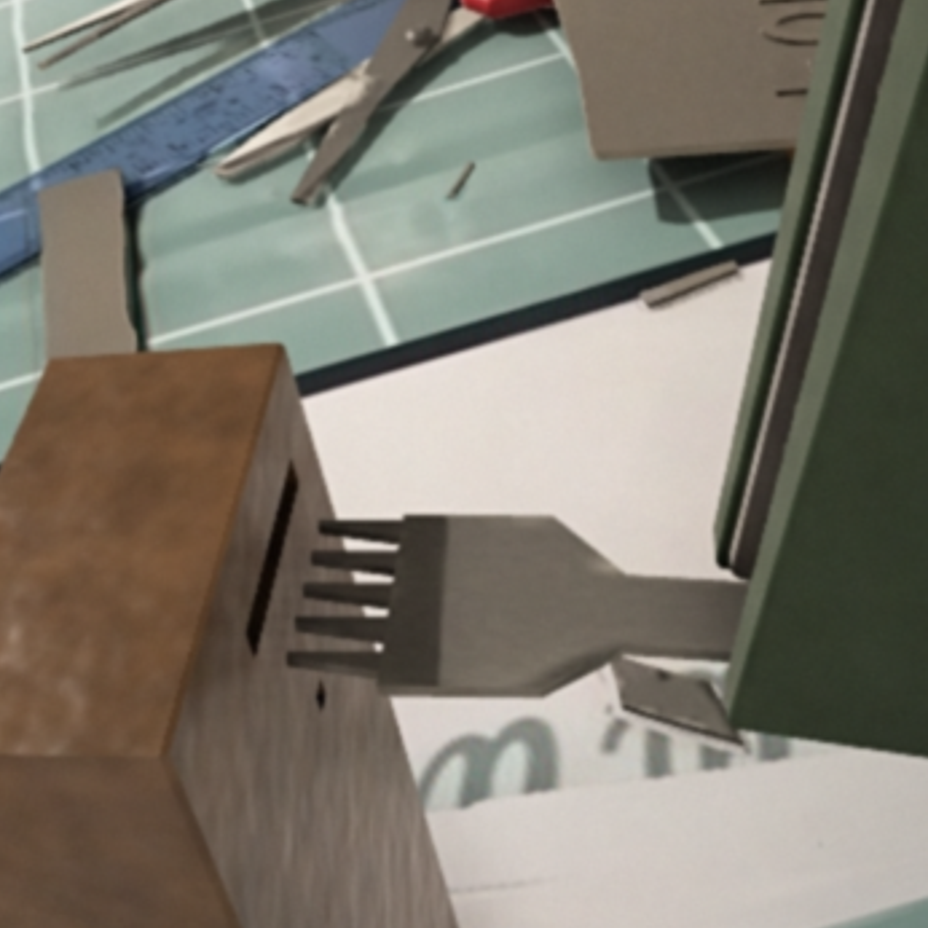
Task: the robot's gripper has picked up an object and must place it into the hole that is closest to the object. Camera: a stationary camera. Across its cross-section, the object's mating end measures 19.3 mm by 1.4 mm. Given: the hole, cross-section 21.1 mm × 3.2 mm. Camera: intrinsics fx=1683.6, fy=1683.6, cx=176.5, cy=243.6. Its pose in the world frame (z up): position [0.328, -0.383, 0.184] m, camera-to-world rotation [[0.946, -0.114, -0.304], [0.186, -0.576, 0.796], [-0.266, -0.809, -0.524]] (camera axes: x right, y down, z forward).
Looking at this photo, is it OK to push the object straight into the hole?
No. Swing the object's tail end 4.5° toward the top of the picture and 6.5° nearer to the camera, pivoting on its leading end. Turn it 2.7° clockwise, as seen from its tail end. Move the object 3 mm toward the top of the picture and 2 mm nearer to the camera. Then guide it straight in.
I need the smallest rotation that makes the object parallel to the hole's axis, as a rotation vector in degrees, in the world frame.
[0, -8, -1]
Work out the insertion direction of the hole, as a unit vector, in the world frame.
[-1.00, 0.05, 0.00]
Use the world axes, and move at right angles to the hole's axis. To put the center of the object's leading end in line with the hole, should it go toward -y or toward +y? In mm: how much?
+y, 1 mm
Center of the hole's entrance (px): (273, 553)
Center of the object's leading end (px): (299, 590)
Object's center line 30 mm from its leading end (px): (656, 612)
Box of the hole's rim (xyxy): [245, 457, 299, 660]
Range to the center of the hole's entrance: 14.9 cm
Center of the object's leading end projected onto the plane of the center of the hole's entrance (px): (283, 590)
